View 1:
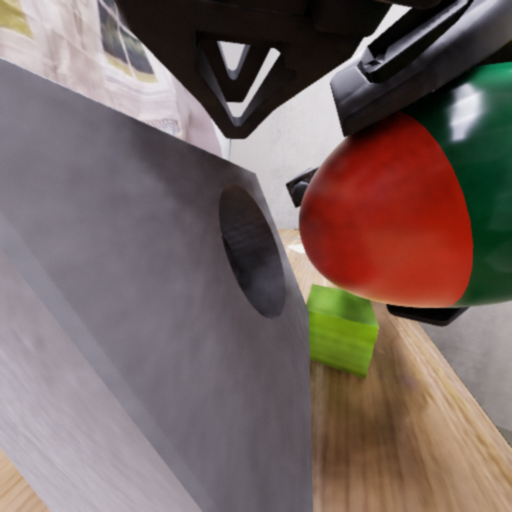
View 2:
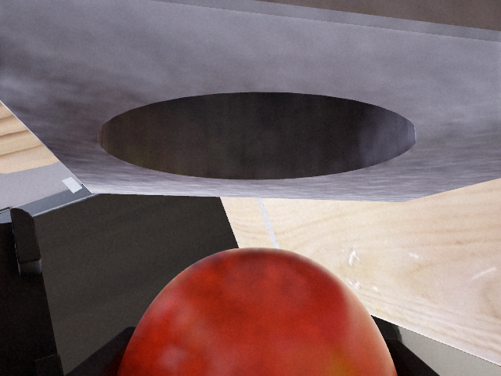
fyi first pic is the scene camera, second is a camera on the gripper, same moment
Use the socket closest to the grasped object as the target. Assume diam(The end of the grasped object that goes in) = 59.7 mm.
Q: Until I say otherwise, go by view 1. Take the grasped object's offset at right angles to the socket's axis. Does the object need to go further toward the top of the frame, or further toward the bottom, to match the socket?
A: Further toward the top

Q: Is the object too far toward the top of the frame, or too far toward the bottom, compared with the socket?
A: Too far toward the bottom

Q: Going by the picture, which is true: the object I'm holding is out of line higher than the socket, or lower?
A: lower

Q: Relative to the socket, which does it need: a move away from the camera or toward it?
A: away
